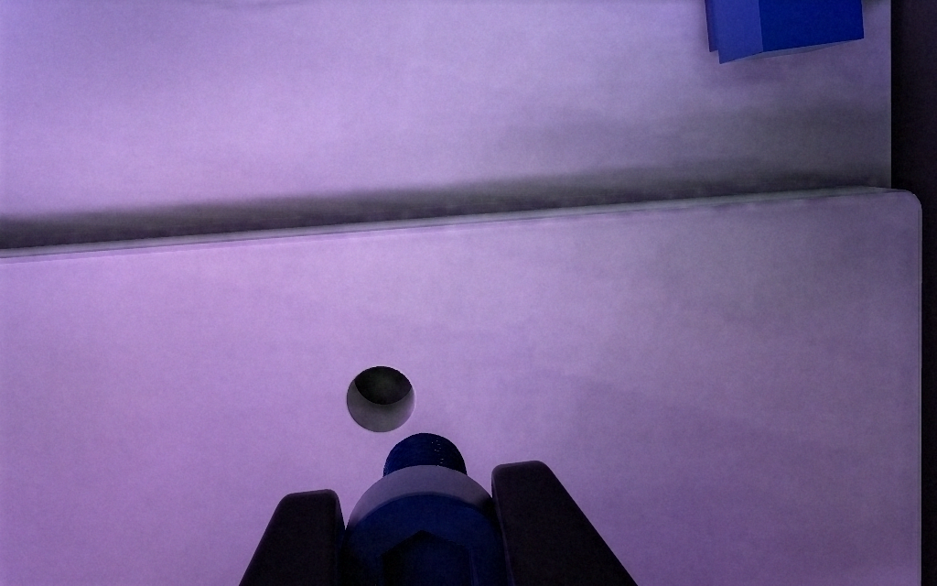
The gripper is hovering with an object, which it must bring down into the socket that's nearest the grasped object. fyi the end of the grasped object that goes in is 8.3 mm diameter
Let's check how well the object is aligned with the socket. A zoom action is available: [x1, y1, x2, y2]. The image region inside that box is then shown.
[200, 196, 590, 586]
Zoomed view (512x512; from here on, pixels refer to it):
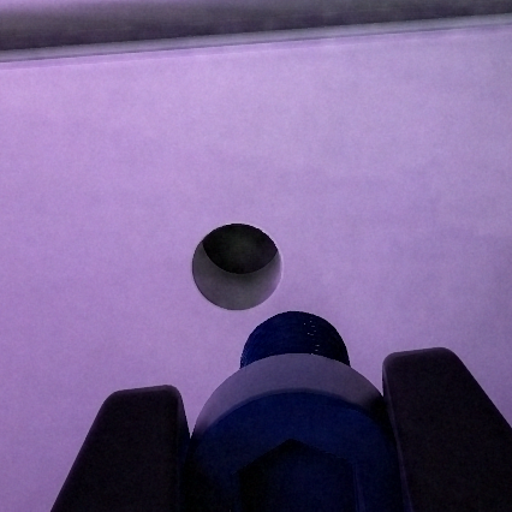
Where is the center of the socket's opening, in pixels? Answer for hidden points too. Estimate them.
(237, 267)
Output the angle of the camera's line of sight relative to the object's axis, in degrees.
15°
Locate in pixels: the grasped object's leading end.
(294, 362)
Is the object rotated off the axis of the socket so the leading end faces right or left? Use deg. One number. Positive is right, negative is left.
1
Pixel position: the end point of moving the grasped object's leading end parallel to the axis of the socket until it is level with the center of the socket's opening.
(290, 252)
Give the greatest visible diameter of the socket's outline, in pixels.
89 px
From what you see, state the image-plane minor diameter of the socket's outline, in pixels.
84 px
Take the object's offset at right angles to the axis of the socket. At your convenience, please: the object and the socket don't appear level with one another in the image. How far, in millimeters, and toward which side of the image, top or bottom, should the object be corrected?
Toward the bottom, 1.5 mm
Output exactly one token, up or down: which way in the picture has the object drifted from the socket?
up
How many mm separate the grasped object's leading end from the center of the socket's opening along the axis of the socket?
Unclear from nearly end-on: probably 31 to 45 mm. A side view would settle it.
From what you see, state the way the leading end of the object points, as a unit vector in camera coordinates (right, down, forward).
[-0.04, -0.08, 1.00]
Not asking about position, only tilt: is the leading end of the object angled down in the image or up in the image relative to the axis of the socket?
down
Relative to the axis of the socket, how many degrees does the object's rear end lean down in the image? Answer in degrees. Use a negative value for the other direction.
-4
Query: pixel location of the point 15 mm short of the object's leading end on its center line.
(293, 423)
